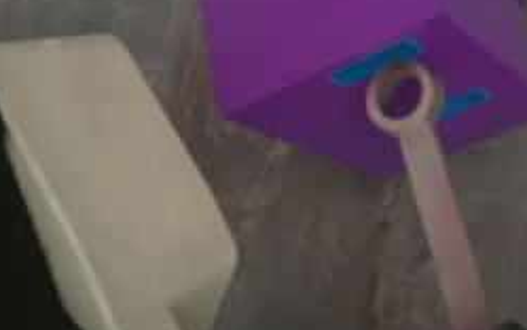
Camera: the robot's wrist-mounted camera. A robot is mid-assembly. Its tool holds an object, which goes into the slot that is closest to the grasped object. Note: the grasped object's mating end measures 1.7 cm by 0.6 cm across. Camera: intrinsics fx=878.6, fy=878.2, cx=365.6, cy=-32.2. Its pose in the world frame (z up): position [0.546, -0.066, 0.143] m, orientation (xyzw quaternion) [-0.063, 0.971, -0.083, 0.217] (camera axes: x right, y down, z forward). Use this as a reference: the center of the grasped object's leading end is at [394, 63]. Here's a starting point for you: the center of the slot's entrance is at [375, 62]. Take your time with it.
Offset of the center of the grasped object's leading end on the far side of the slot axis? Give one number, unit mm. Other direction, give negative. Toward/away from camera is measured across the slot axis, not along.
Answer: 2

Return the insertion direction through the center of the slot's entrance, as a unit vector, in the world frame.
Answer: [0.51, -0.84, -0.21]

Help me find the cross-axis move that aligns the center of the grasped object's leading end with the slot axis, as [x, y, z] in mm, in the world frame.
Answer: [3.0, 1.1, 2.9]

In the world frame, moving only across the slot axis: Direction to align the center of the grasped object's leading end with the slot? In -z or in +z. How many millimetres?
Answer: +z, 3 mm

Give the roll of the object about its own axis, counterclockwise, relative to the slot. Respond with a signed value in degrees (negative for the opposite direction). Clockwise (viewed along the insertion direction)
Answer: 0

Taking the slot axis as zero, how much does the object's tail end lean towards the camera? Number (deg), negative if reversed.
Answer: 1

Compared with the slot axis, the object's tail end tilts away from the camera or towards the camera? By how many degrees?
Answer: towards, 1°

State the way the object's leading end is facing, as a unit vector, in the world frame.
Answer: [0.52, -0.82, -0.22]

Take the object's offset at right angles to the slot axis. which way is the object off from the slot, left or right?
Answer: right

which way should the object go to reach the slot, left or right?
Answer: left

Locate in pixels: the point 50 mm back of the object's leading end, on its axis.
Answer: [463, 289]

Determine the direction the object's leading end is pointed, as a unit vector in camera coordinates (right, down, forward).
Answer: [-0.25, -0.81, 0.53]

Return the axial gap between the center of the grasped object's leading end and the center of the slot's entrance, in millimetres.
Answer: 1 mm

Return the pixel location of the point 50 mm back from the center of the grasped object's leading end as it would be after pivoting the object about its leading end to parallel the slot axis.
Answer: [460, 290]

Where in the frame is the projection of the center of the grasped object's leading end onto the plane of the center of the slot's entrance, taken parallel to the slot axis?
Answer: [393, 61]
